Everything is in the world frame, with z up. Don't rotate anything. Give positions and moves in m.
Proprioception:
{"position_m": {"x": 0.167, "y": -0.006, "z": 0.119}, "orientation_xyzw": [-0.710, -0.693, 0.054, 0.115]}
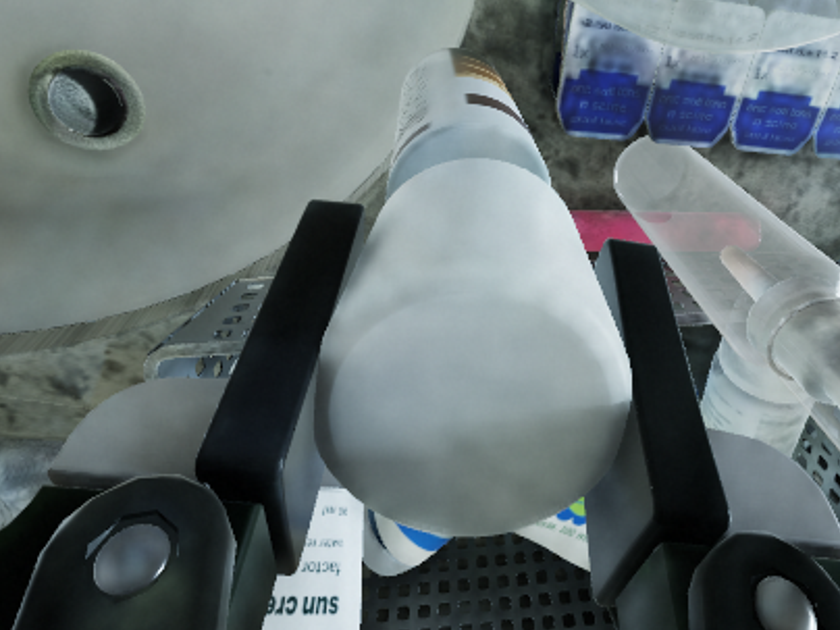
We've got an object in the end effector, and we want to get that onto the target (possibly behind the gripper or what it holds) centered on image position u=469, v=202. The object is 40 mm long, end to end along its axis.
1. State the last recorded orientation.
[-0.710, -0.693, 0.054, 0.115]
